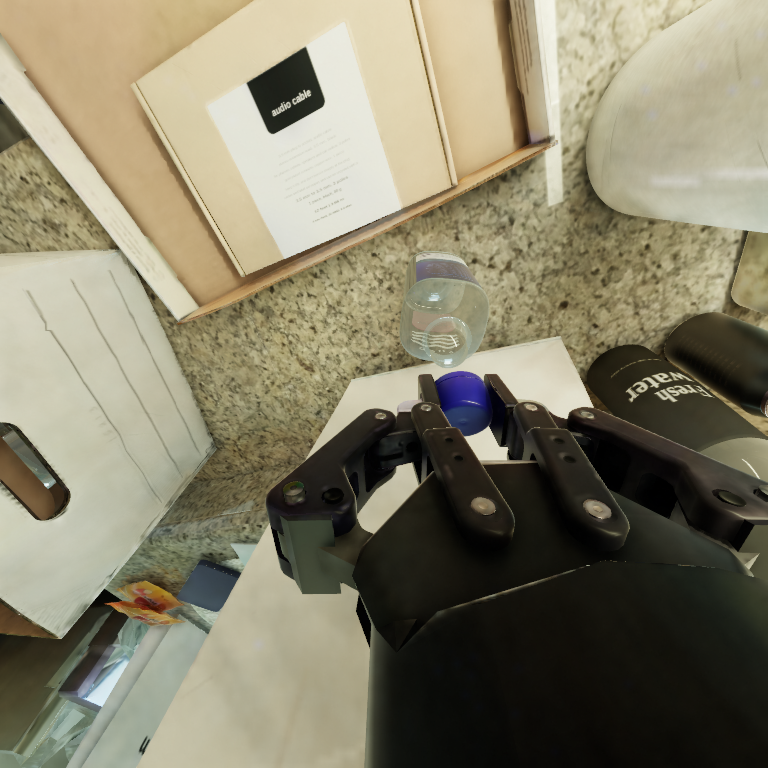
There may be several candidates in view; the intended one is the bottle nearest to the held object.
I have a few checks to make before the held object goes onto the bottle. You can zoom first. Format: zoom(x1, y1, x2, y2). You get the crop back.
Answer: zoom(390, 300, 530, 440)
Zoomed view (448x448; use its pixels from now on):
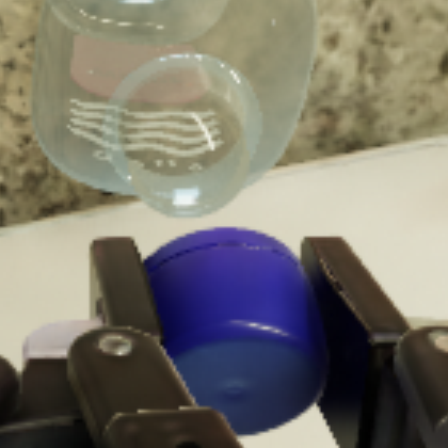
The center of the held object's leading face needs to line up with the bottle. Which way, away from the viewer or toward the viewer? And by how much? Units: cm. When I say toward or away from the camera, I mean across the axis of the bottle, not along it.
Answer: Toward, 0.4 cm
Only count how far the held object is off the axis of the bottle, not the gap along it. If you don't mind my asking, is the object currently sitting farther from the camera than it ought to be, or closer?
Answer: farther
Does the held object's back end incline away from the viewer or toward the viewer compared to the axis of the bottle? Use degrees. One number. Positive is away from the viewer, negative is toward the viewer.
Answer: 14
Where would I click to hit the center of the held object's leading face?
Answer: (214, 285)
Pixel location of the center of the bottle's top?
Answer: (189, 167)
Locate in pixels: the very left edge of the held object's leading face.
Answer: (129, 301)
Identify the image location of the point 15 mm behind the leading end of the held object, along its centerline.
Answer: (227, 355)
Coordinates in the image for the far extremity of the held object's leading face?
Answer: (226, 338)
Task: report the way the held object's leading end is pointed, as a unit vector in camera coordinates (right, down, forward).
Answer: [0.02, -0.72, 0.69]
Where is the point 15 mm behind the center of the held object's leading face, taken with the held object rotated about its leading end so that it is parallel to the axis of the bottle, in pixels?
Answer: (225, 338)
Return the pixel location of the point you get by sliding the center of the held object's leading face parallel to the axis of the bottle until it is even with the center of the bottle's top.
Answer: (193, 184)
